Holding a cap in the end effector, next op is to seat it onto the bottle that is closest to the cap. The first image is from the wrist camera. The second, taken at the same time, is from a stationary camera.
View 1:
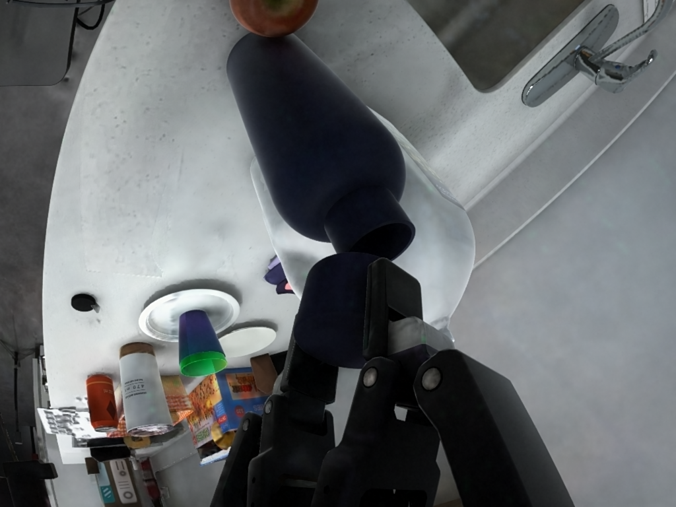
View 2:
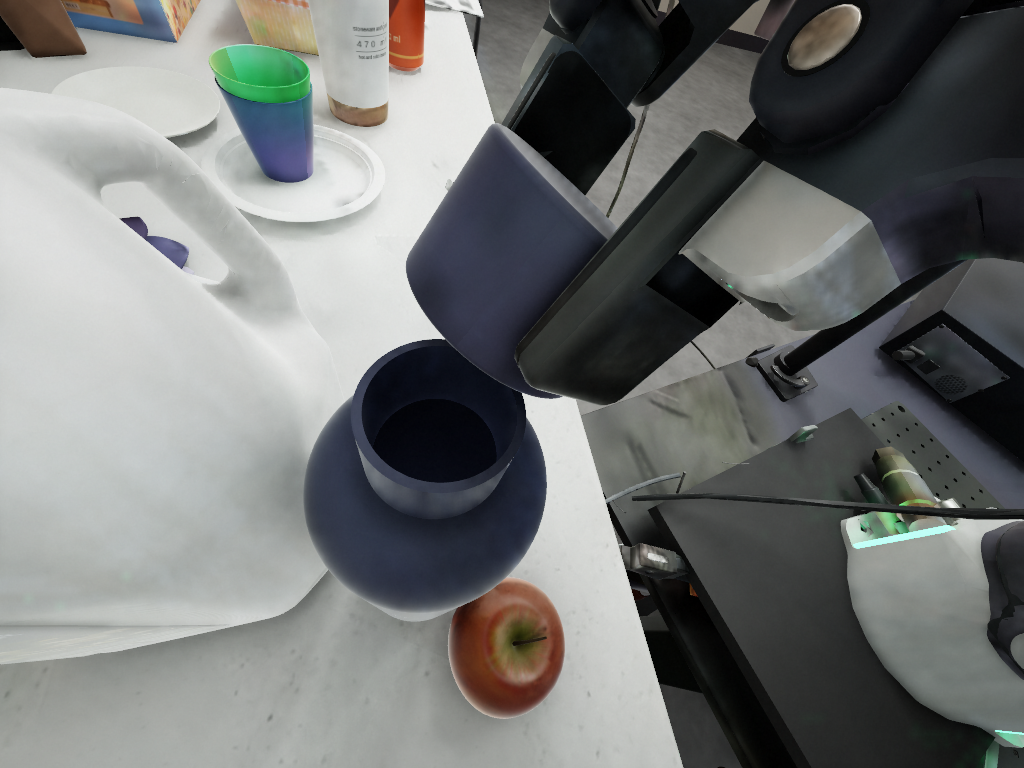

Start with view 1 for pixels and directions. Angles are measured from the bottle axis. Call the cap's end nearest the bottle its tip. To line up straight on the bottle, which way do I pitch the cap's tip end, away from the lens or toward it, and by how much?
Toward the lens, 22.2°

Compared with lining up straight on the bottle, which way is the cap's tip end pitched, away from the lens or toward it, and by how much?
Away from the lens, 22.2°

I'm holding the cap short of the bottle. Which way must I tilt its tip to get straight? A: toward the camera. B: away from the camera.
A

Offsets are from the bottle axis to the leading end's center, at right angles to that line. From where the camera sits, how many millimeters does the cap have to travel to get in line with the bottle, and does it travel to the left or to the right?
16.4 mm, to the right

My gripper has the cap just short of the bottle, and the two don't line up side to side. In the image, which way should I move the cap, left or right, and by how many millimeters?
Right, 16.4 mm

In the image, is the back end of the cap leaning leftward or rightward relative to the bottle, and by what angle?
Leftward, 23.9°

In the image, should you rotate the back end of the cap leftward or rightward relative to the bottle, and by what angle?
Rightward, 23.9°

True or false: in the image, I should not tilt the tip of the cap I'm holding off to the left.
False
